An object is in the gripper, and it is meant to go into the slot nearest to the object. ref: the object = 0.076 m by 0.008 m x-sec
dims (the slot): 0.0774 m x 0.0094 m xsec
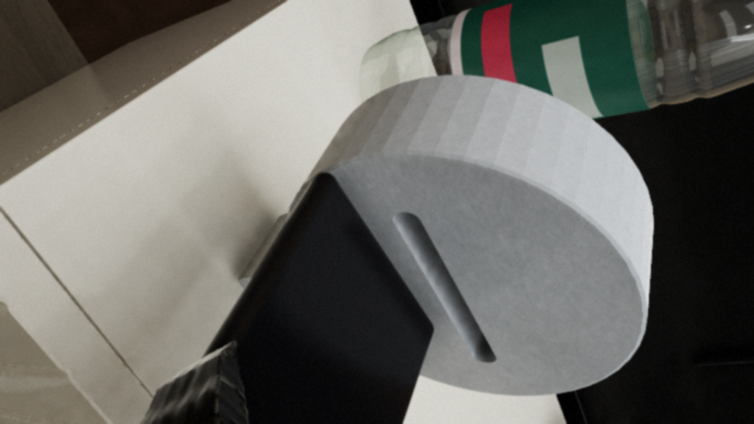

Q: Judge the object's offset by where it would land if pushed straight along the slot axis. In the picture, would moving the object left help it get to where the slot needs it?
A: No

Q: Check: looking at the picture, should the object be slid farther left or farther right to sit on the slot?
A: Farther right

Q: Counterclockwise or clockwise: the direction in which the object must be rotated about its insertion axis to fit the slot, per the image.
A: clockwise

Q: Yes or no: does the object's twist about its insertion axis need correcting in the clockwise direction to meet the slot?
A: Yes

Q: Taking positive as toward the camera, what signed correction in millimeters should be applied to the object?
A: -9.4 mm

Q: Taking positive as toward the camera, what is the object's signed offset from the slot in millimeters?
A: +9.4 mm

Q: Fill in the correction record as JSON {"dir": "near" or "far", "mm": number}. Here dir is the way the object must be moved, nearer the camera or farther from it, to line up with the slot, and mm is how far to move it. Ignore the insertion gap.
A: {"dir": "far", "mm": 9.4}
